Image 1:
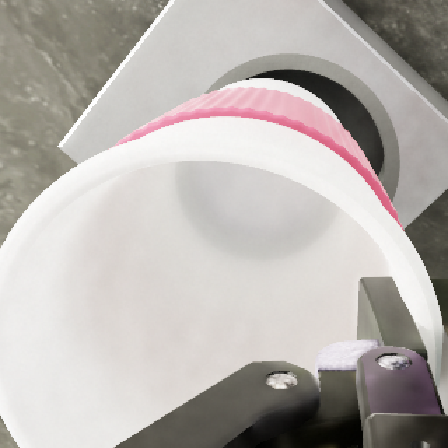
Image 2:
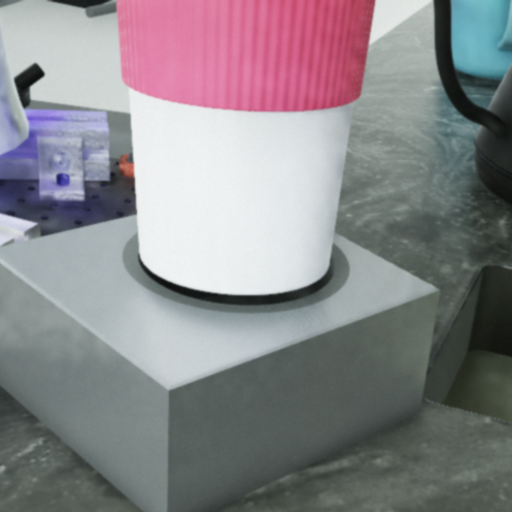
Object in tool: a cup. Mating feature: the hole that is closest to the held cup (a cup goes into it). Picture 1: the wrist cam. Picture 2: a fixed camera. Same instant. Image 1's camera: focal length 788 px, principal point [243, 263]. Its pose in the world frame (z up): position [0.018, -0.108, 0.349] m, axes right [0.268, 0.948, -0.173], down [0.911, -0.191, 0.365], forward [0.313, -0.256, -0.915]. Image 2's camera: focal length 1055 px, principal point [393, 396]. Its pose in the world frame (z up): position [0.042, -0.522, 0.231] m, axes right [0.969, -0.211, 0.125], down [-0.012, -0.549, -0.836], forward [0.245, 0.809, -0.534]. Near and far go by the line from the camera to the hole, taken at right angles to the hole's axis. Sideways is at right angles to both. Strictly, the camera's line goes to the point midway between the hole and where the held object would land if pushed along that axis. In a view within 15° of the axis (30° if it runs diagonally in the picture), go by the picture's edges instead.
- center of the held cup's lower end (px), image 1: [262, 168]
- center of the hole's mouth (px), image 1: [288, 165]
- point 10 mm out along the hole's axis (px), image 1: [285, 172]
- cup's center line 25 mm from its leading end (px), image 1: [257, 185]
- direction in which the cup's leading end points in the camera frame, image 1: [0.09, -0.35, 0.93]
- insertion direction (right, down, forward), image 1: [0.17, -0.37, 0.91]
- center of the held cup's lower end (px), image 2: [235, 260]
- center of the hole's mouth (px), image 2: [238, 258]
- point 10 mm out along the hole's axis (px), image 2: [239, 234]
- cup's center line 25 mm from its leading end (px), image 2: [238, 193]
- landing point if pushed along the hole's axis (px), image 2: [235, 269]
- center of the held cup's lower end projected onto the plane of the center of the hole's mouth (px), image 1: [264, 166]
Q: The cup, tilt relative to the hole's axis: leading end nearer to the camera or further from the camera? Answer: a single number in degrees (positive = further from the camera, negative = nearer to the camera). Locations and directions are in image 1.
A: 3
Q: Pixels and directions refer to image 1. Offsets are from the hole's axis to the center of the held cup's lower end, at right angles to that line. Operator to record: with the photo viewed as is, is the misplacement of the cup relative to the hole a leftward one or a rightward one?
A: Leftward
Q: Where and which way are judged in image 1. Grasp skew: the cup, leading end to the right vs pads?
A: yes
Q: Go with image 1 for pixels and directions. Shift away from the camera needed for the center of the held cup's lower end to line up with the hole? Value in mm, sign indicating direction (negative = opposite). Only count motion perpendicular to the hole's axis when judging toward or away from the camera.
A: -4.8
